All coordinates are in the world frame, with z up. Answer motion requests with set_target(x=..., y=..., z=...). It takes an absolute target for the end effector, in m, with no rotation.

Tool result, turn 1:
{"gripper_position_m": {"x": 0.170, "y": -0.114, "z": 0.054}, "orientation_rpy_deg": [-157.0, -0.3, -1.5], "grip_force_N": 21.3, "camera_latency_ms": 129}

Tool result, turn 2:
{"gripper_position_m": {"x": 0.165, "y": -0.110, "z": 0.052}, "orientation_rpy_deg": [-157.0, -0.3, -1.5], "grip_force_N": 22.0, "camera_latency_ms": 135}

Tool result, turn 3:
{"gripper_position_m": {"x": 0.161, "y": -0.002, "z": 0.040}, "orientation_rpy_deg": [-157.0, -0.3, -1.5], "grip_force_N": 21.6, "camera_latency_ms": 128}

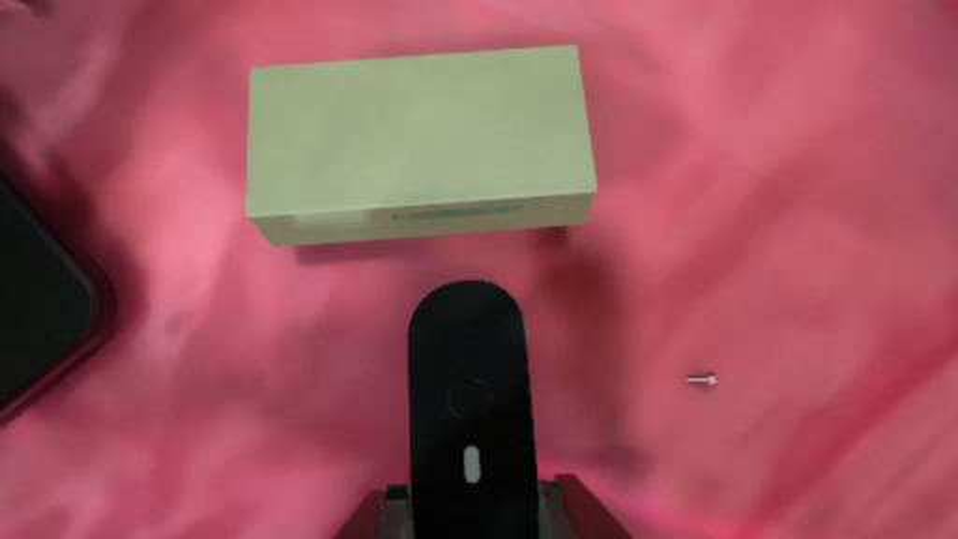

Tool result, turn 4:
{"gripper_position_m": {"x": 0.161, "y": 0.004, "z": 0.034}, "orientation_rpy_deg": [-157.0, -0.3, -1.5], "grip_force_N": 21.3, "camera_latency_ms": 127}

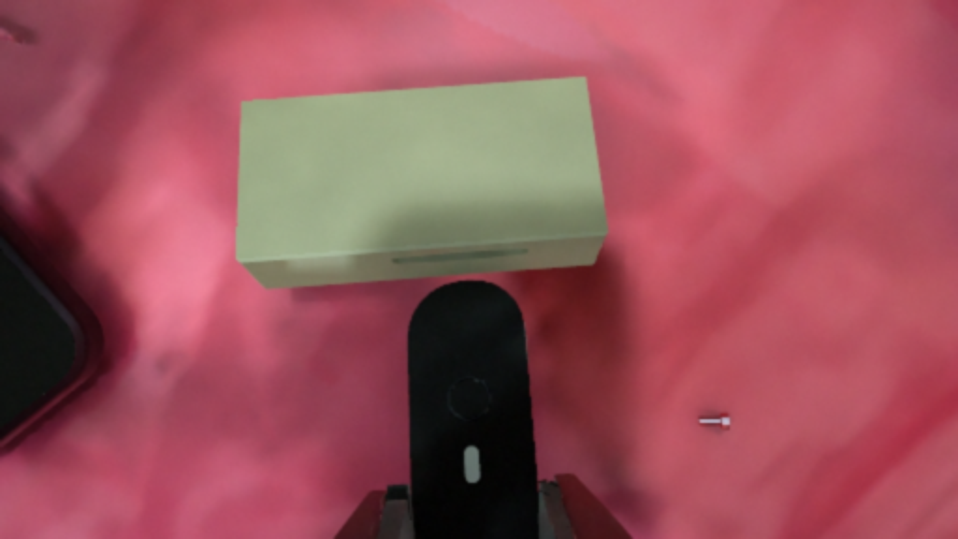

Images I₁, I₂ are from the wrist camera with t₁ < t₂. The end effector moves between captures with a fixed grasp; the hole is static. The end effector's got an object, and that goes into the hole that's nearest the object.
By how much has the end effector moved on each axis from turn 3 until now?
{"x": 0.000, "y": 0.006, "z": -0.006}
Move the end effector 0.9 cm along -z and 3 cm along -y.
set_target(x=0.161, y=-0.026, z=0.025)
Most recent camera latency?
127 ms
